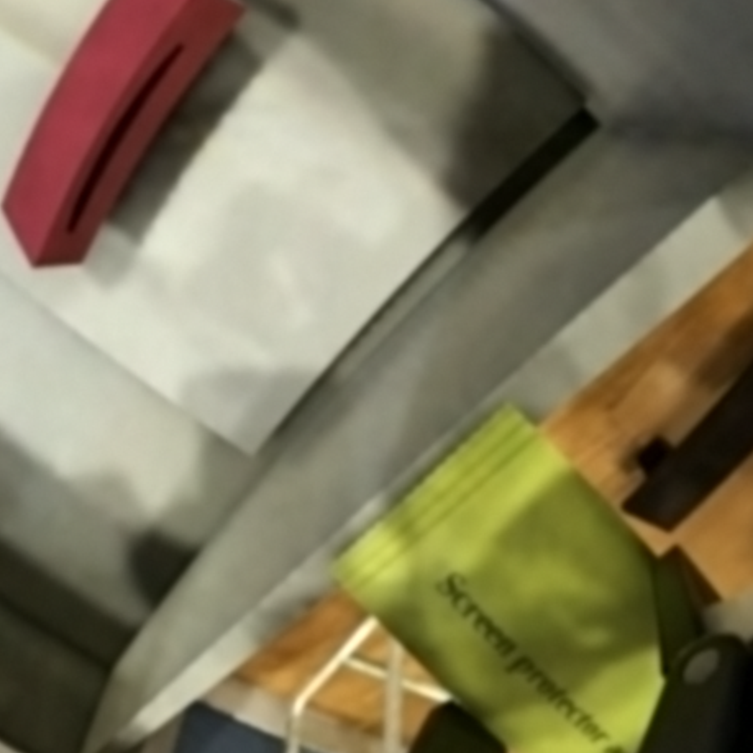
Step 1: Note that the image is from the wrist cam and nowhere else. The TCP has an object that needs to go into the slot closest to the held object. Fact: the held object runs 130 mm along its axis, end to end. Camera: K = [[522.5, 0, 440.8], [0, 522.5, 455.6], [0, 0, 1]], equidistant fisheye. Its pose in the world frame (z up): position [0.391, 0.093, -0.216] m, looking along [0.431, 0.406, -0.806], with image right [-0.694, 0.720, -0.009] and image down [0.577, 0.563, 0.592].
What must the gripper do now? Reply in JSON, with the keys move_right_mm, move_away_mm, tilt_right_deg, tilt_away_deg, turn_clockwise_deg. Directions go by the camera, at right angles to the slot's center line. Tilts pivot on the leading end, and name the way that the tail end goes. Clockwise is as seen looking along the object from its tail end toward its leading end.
{"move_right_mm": 0.1, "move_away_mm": 0.1, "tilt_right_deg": -2, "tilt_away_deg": 2, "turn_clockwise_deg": 0}

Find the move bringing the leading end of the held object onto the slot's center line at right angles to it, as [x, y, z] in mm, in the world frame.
[0.0, 0.1, -0.1]

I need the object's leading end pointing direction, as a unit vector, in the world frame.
[0.05, -0.91, -0.42]
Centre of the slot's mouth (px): (113, 141)
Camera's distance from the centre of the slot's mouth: 15.4 cm
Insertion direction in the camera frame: [-0.65, -0.76, -0.04]
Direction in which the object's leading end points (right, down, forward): [-0.69, -0.73, -0.01]
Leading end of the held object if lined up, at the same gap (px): (404, 495)
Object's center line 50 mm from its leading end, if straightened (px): (556, 664)
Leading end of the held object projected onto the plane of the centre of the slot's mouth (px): (113, 141)
